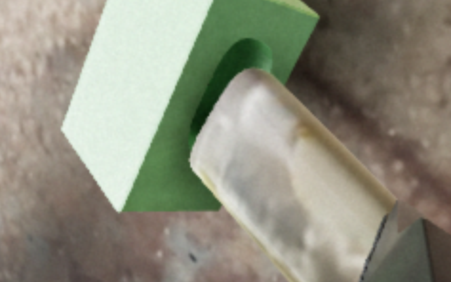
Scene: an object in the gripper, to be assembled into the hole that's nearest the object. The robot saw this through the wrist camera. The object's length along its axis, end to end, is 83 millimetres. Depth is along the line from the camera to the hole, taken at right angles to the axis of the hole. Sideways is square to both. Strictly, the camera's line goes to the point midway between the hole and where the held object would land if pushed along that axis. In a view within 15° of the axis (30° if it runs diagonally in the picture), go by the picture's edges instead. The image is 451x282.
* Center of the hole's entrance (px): x=230, y=100
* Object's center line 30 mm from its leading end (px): x=328, y=227
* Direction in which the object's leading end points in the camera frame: [-0.65, -0.67, 0.35]
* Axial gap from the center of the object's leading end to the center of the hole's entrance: 2.5 mm
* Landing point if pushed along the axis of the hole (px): x=219, y=111
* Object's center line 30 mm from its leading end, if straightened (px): x=320, y=221
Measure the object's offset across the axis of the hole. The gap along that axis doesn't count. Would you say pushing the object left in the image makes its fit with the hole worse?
Yes
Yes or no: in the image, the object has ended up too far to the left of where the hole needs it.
Yes
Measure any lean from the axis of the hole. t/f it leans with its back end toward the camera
false
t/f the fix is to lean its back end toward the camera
true
